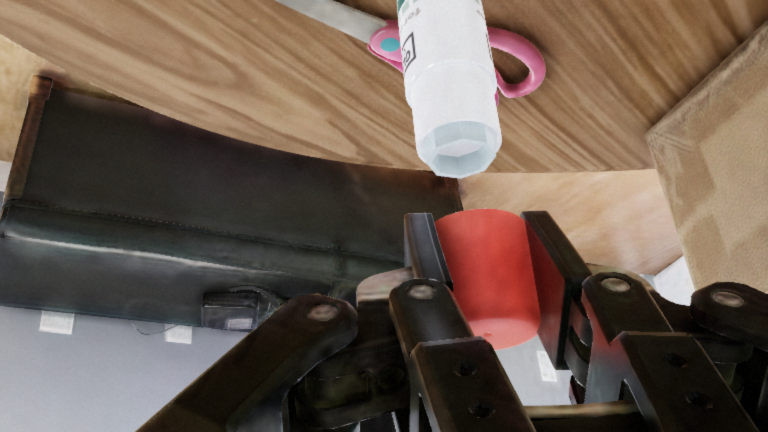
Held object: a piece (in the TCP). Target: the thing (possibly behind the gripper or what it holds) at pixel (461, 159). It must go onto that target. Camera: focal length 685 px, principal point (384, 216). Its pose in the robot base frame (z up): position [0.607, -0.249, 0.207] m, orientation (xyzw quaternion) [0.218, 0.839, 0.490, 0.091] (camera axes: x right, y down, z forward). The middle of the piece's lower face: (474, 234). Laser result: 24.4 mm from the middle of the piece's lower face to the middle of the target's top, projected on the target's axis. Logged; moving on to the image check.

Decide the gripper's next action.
It's lined up and straight, so push it straight on.
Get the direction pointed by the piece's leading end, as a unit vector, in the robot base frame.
[-0.01, 0.00, -1.00]
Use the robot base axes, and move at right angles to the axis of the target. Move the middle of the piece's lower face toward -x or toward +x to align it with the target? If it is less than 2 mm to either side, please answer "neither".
neither
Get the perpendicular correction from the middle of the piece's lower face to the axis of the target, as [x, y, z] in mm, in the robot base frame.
[1.2, 1.7, 0.0]
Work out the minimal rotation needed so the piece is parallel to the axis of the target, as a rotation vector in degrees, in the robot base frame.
[0, -1, 0]
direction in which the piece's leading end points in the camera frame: [-0.05, -0.87, 0.50]
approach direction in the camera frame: [-0.06, -0.86, 0.50]
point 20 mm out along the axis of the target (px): (470, 223)
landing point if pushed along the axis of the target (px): (462, 155)
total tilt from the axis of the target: 1°
